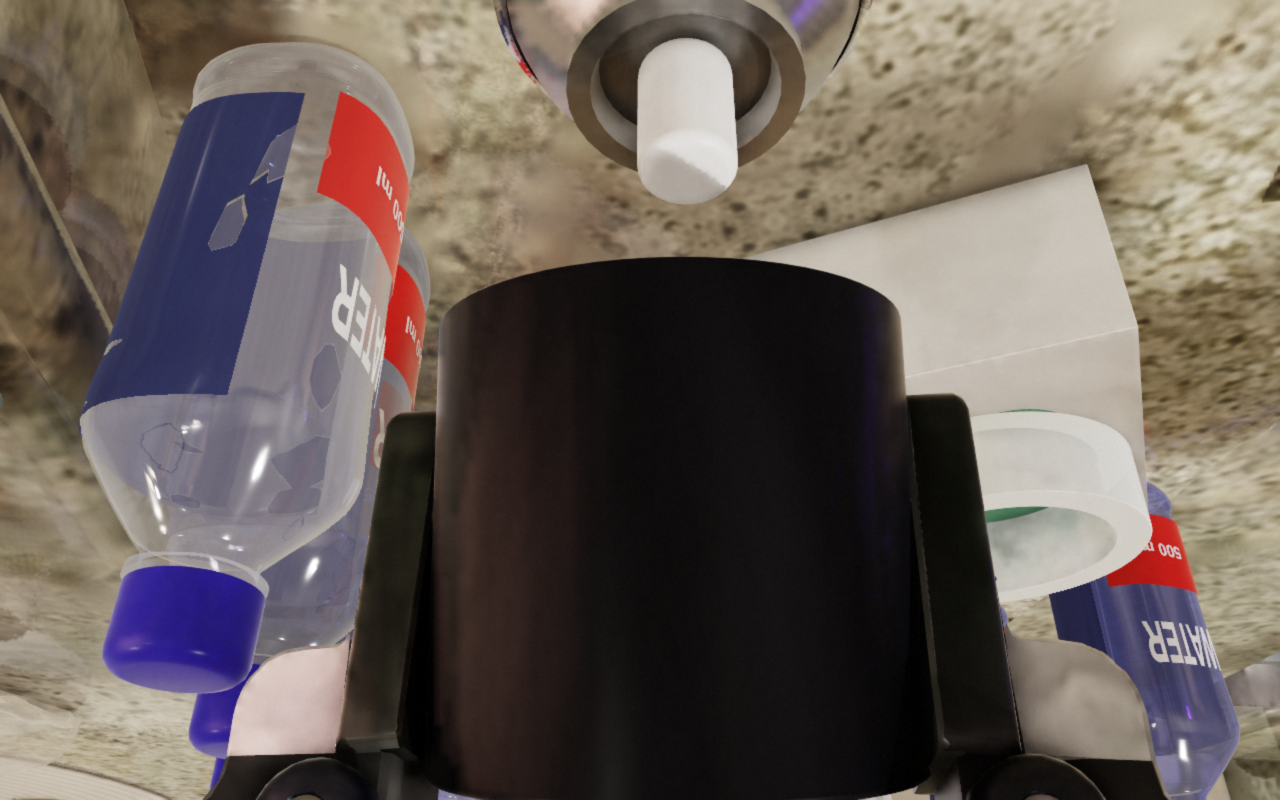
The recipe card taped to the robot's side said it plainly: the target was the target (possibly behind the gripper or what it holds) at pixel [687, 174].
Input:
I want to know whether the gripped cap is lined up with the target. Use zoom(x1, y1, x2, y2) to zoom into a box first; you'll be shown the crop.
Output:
zoom(340, 0, 1030, 690)
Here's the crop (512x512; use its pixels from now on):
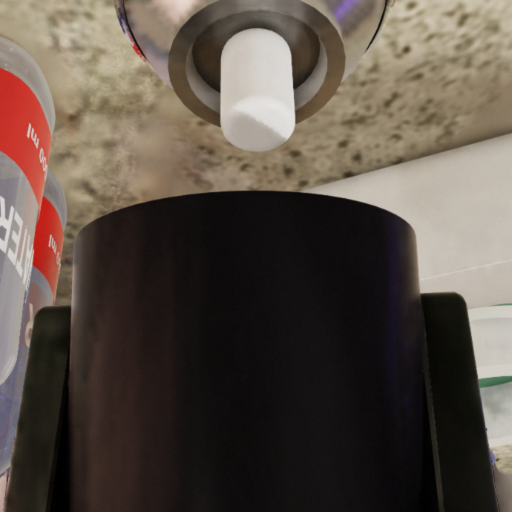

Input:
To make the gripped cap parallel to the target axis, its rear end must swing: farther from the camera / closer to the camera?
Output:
Closer

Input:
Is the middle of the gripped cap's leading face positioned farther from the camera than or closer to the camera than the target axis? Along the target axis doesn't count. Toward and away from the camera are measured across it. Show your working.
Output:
Leading end at (244,249), target at (258,129)
Gap along the axis ≈ 19.1 mm
Pushed straight on, it lands at (242,156)
Its miss has a component of 26.5 px farther from the camera
Scale that way ≈ 4.3 px/mm
Offset = 26.5 / 4.3 = 6.2 mm
So: Farther

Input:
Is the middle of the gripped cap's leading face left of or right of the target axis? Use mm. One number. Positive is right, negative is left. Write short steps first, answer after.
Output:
Leading end at (244,249), target at (258,129)
Gap along the axis ≈ 19.1 mm
Pushed straight on, it lands at (242,156)
Its miss has a component of 15.7 px left
Scale that way ≈ 6.13 px/mm
Offset = 15.7 / 6.13 = 2.6 mm
So: -2.6

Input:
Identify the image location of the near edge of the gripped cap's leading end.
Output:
(240,188)

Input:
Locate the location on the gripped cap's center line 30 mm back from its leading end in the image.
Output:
(248,448)

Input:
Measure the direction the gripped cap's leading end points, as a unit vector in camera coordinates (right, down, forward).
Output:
[-0.01, -0.97, 0.23]

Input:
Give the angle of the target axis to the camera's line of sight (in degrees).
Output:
46°

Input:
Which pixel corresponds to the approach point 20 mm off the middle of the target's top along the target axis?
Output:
(260,229)

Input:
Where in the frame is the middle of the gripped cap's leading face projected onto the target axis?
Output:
(260,224)
